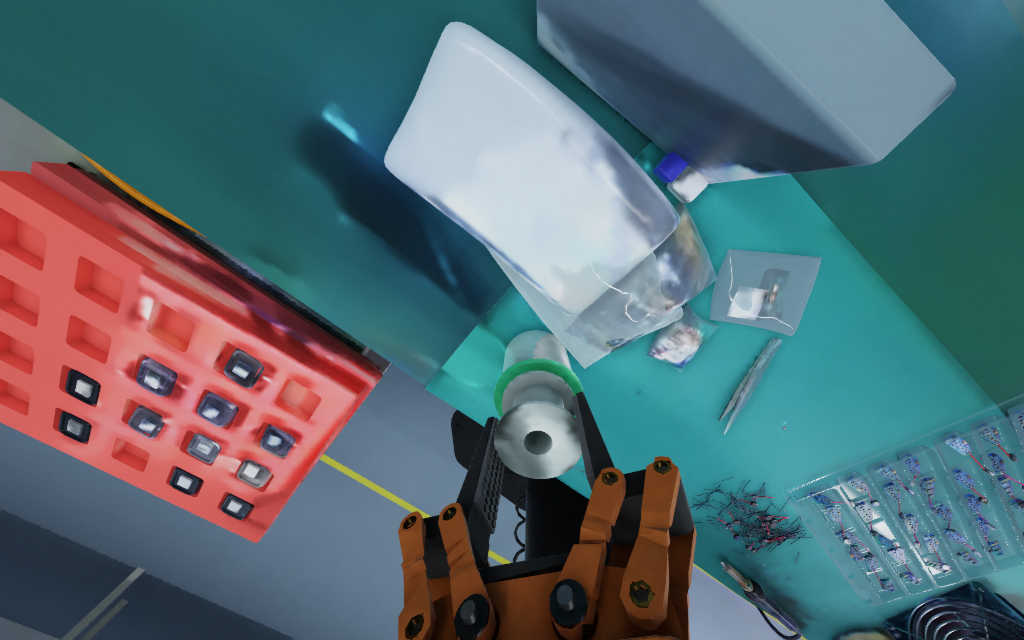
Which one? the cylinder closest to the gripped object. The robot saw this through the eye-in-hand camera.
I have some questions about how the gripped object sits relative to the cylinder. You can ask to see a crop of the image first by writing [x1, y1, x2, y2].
[470, 330, 630, 490]
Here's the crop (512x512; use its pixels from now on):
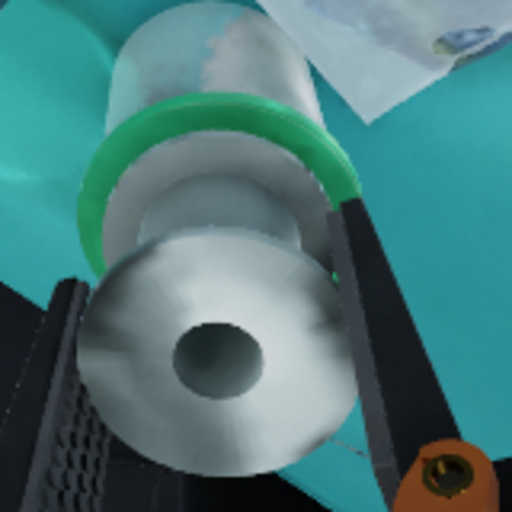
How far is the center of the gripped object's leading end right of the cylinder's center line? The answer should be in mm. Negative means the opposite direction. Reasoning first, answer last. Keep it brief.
Leading end at (218, 236), cylinder at (219, 227)
Gap along the axis ≈ 10.0 mm
Pushed straight on, it lands at (218, 207)
Its miss has a component of 1.3 px left
Scale that way ≈ 4.47 px/mm
Offset = 1.3 / 4.47 = 0.3 mm
Answer: -0.3
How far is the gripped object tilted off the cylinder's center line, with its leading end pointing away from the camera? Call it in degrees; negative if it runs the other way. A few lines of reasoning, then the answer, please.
If it were straight, the gripped object would be seen about 38° from end-on
It's seen about 32° from end-on
Its tail end leans 38 - 32 = 6° closer to the camera, so its leading end points farther from the camera
Answer: 6
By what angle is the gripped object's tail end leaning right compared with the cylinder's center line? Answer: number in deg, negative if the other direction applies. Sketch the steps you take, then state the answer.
Leading end at (218, 236)
30 mm back along its center line: (218, 325)
If it were straight, that would be at (221, 338)
The difference has a component of 2.9 px left
At about 5.45 px/mm, that's 2.9 / 5.45 = 0.5 mm
Its tail end leans asin(0.5 / 30) = 1° that way, so its leading end points right
Answer: -1
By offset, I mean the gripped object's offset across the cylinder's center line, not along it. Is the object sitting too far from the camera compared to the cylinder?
No
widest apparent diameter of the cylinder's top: 290 px
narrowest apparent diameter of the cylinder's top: 238 px
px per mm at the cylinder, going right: 4.5
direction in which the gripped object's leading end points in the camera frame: [0.09, -0.28, 0.96]
